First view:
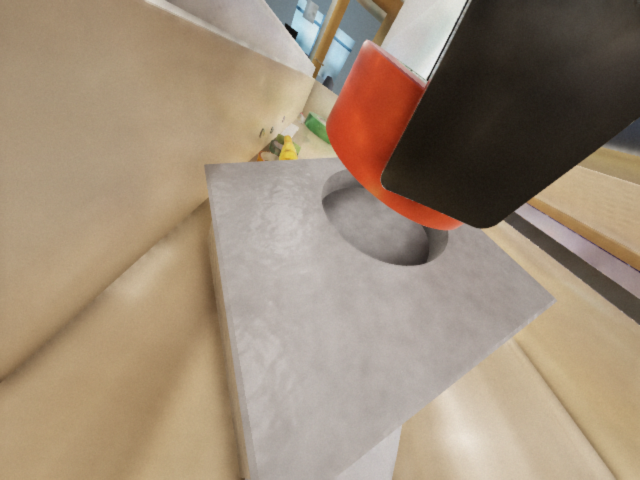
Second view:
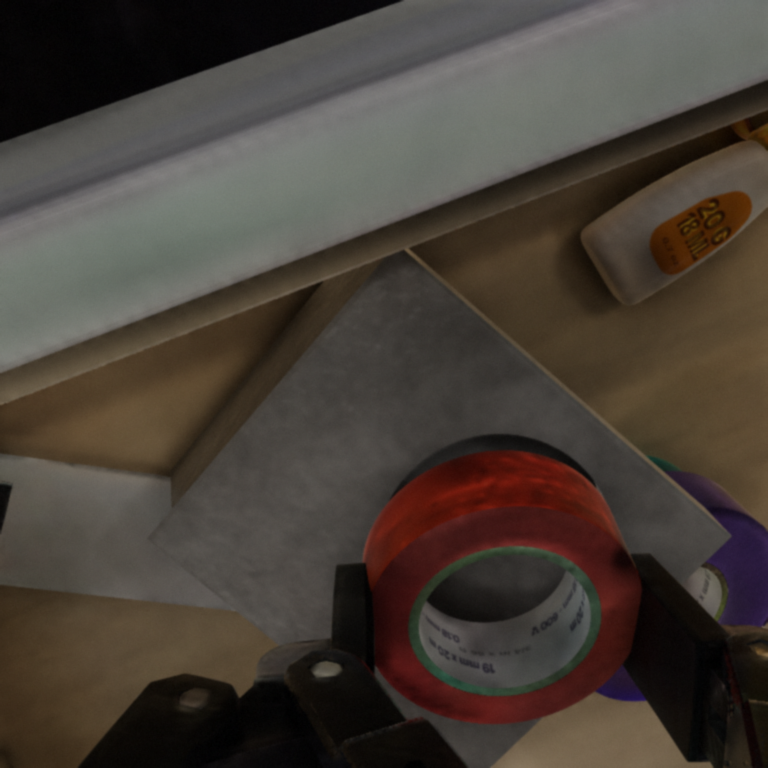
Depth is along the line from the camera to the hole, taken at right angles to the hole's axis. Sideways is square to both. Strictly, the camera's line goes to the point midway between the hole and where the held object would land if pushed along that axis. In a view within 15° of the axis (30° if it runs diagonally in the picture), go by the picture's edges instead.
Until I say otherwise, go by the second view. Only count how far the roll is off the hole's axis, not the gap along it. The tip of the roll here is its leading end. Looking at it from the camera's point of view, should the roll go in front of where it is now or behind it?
behind
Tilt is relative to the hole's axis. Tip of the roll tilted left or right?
Left
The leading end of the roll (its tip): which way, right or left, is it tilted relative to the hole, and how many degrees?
Left, 4°
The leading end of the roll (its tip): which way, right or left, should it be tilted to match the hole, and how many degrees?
Right, 4°
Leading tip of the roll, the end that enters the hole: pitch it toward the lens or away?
Away
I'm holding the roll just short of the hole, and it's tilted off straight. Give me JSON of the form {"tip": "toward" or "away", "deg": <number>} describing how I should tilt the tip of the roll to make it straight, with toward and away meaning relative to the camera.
{"tip": "away", "deg": 13}
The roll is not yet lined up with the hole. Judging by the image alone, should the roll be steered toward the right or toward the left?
Toward the right
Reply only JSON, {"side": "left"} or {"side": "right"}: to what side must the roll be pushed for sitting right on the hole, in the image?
{"side": "right"}
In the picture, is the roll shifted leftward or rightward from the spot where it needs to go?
It's shifted leftward.
